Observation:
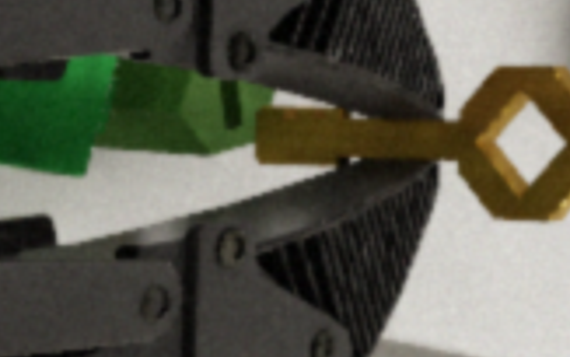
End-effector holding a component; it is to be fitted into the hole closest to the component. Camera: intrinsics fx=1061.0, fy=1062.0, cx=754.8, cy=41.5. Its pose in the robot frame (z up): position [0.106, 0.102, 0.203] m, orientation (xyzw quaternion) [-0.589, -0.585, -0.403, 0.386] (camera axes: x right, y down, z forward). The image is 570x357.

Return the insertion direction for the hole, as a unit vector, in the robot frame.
[0.00, 0.00, -1.00]

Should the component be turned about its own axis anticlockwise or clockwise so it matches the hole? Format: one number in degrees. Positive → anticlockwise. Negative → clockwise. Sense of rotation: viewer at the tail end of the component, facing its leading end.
13

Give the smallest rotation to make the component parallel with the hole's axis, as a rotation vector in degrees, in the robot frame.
[0, 2, 0]

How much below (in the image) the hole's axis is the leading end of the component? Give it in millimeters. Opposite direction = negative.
6.6

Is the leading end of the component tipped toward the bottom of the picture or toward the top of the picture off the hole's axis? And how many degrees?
2° down

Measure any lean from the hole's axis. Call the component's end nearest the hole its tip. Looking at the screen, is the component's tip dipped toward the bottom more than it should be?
Yes

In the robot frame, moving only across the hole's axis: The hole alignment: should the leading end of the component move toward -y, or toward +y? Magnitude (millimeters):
2.0 mm -y

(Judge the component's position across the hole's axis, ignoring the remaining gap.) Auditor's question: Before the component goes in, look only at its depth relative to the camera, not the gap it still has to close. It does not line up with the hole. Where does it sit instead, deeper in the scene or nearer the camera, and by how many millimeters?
Deeper in the scene, 2.9 mm

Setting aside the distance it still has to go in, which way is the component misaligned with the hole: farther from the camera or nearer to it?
Farther

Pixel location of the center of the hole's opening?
(230, 98)

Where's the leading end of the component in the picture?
(257, 134)

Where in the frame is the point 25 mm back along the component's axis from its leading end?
(358, 137)

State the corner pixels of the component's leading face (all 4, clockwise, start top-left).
(252, 107), (263, 107), (261, 160), (250, 161)

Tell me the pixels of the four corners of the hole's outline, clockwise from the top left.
(218, 70), (235, 66), (243, 125), (225, 130)

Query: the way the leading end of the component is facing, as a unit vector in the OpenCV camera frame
[-0.92, 0.01, 0.38]

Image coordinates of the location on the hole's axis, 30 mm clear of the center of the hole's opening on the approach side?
(353, 104)

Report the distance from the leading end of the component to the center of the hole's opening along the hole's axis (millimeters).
4.5

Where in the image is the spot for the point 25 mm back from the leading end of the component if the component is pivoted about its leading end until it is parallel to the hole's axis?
(359, 141)

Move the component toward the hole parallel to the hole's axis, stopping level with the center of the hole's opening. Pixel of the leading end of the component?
(239, 133)
